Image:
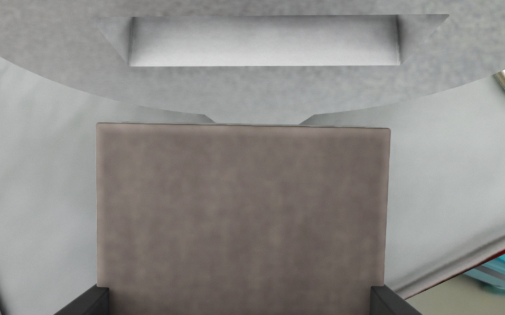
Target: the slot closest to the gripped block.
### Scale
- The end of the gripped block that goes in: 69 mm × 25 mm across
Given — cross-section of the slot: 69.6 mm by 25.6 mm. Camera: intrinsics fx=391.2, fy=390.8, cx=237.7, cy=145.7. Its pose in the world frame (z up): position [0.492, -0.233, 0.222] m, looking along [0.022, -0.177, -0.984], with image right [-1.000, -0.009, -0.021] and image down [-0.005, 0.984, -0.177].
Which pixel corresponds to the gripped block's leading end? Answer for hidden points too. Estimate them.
(242, 124)

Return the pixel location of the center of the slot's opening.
(265, 44)

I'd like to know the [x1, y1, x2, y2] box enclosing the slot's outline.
[89, 14, 451, 66]

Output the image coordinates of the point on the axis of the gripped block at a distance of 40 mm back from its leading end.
(239, 271)

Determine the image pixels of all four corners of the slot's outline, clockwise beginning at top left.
(89, 17), (451, 14), (400, 65), (129, 66)

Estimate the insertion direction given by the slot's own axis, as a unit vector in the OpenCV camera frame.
[0.01, -0.98, 0.18]

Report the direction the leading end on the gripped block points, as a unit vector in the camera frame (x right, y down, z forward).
[0.02, -1.00, -0.07]

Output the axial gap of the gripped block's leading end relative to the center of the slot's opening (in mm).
14.3 mm

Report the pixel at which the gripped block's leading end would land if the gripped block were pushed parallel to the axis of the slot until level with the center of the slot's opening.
(243, 72)

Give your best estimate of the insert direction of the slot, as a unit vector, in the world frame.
[0.00, -1.00, 0.00]

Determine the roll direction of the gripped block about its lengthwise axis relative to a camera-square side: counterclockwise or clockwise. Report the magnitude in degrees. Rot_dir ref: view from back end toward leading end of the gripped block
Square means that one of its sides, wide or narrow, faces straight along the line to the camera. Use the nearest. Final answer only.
counterclockwise, 1 degree

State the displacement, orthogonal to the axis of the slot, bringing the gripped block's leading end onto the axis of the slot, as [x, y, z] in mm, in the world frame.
[-5.1, 0.0, 17.7]

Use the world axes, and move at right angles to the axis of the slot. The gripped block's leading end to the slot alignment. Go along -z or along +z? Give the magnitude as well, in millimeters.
+z, 17.7 mm

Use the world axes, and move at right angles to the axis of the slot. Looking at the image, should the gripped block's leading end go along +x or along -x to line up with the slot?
-x

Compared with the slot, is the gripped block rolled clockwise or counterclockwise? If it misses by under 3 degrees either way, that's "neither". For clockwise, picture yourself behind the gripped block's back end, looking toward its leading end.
neither

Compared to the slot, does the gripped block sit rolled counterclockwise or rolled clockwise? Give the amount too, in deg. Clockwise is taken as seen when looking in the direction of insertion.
clockwise, 1 degree

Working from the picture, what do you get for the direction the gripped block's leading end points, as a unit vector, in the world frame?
[-0.01, -0.97, 0.25]

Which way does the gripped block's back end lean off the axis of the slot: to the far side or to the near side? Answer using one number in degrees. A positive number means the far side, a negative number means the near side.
14

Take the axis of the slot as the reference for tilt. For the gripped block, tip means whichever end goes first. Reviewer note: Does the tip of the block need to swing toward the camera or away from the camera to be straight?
The tip needs to swing 14° away from the camera.

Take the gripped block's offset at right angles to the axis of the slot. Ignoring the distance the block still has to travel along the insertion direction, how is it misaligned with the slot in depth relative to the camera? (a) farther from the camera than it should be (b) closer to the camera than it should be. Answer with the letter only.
a

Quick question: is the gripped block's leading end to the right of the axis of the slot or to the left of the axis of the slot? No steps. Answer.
left
